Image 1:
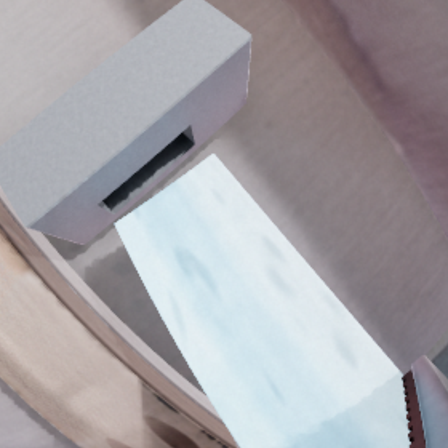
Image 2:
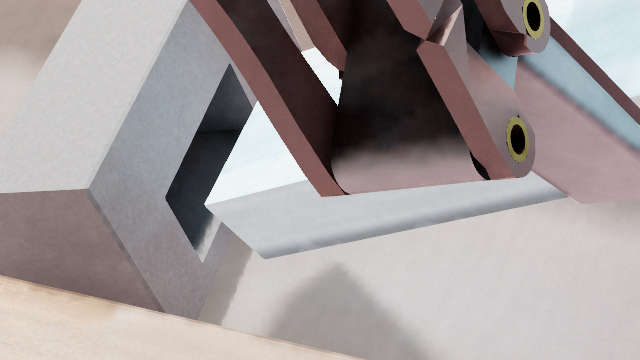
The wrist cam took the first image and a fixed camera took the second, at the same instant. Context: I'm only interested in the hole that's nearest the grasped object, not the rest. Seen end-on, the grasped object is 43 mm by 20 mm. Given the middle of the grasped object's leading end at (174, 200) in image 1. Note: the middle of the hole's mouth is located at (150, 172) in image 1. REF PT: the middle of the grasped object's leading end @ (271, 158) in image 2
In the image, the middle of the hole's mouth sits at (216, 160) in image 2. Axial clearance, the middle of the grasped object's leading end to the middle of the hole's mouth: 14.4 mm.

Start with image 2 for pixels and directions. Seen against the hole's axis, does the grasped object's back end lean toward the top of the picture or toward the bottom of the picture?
Up
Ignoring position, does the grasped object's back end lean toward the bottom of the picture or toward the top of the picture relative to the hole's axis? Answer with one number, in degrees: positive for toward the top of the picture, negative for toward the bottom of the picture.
8
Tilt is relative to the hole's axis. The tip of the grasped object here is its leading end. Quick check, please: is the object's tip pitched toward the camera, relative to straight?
No
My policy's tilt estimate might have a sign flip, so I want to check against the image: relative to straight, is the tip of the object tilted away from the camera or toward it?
The tip is tilted away from the camera.
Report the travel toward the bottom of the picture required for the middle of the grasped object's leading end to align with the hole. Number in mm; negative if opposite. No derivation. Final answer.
-0.1
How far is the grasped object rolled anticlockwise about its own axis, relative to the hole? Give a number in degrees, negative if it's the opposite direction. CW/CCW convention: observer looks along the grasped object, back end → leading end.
4
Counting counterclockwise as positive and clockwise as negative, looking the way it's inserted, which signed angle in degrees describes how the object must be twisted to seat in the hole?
-4°
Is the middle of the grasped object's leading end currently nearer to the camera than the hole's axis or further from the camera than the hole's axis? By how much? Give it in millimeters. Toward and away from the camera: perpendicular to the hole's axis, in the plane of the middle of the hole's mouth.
Nearer, 0.5 mm
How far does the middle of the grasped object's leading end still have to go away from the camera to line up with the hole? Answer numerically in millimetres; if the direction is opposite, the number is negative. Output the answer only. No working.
0.5
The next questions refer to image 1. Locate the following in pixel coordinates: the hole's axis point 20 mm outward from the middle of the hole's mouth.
(185, 210)
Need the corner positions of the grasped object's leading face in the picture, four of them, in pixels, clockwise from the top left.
(113, 223), (213, 152), (228, 178), (138, 241)
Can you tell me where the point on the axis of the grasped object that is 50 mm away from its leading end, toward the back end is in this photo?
(249, 312)
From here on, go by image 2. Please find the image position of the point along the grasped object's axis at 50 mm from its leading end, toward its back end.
(432, 113)
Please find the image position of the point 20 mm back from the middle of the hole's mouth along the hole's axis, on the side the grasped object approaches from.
(294, 156)
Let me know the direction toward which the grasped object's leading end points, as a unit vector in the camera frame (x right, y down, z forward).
[-0.68, 0.17, 0.72]
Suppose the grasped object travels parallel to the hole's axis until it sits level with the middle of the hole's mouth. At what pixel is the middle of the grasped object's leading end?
(215, 161)
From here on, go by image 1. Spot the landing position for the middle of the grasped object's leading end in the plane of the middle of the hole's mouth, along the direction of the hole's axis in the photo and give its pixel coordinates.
(149, 173)
